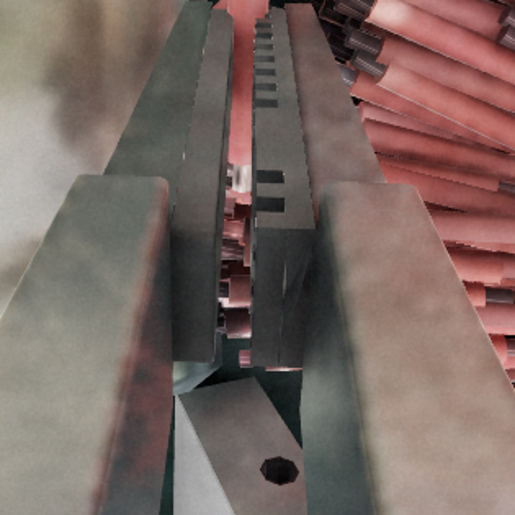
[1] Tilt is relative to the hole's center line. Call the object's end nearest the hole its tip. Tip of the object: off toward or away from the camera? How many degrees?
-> Away, 7°
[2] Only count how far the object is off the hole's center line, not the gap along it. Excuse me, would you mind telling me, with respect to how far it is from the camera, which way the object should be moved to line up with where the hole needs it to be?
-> Farther from the camera
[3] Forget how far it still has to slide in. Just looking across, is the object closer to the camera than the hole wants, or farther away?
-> closer
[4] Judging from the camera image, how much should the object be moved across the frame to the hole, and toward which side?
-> 9.0 mm toward the right
